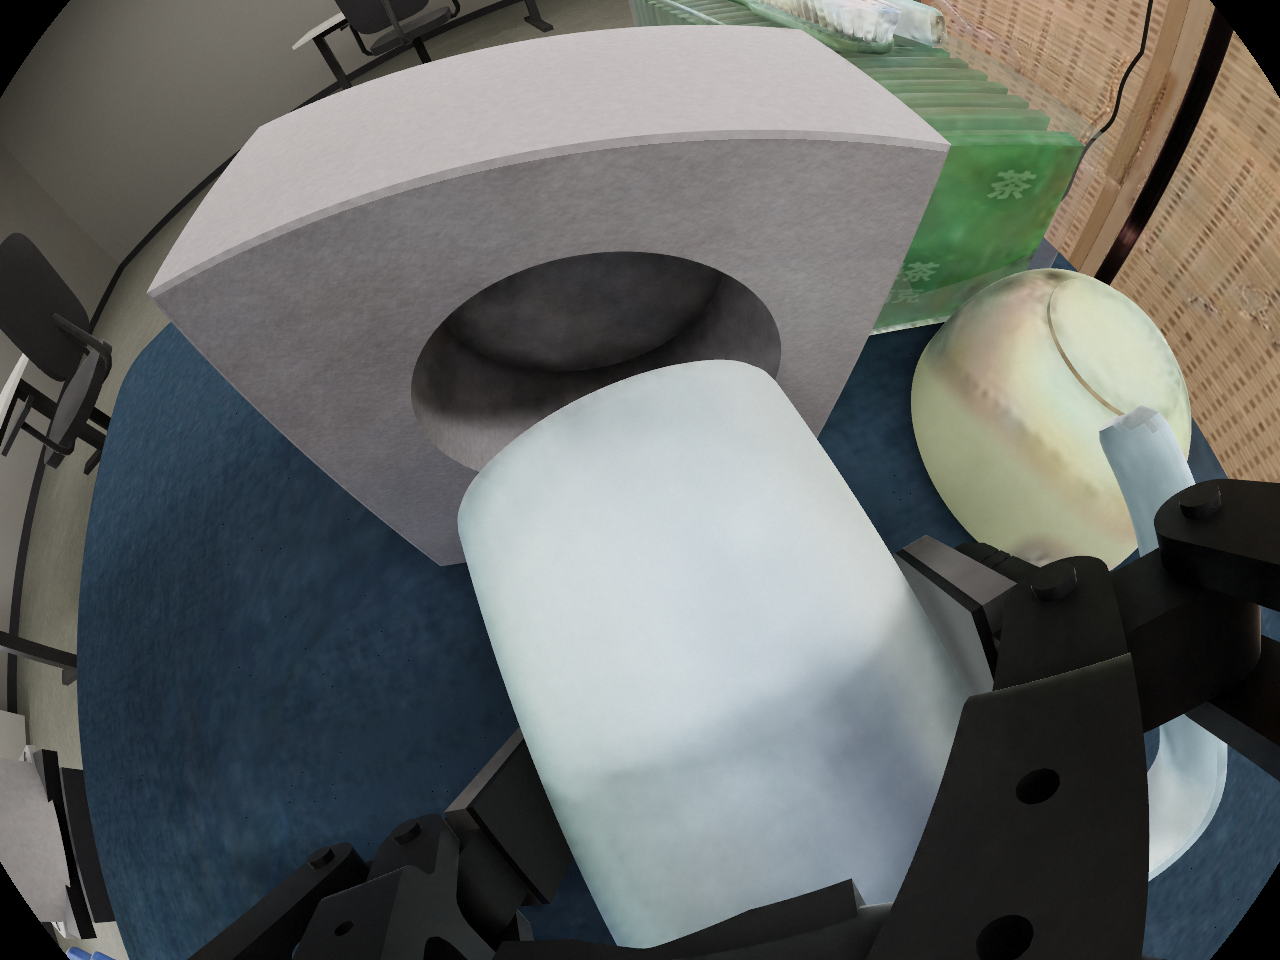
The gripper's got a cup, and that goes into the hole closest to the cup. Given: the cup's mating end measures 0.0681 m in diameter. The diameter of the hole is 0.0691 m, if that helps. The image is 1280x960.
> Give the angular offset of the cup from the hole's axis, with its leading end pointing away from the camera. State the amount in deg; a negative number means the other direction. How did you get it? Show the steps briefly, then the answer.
If it were straight, the cup would be seen about 62° from end-on
It's seen about 71° from end-on
Its tail end leans 71 - 62 = 9° away from the camera, so its leading end points towards the camera
So: -9
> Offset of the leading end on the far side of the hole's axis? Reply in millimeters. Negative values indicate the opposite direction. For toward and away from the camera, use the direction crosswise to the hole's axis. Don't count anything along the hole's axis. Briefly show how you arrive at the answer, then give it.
Leading end at (616, 456), hole at (601, 400)
Gap along the axis ≈ 9.6 mm
Pushed straight in, it lands at (609, 413)
Its miss has a component of 14.9 px away from the camera
Scale that way ≈ 2.94 px/mm
Offset = 14.9 / 2.94 = 5.1 mm
So: +5.1
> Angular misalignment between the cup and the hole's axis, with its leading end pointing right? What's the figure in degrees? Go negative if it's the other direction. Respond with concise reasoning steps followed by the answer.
Leading end at (616, 456)
50 mm back along its center line: (737, 707)
If it were straight, that would be at (669, 735)
The difference has a component of 75.1 px right
At about 6.09 px/mm, that's 75.1 / 6.09 = 12.3 mm
Its tail end leans asin(12.3 / 50) = 14° that way, so its leading end points left
So: -14
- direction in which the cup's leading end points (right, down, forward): [-0.42, -0.87, 0.27]
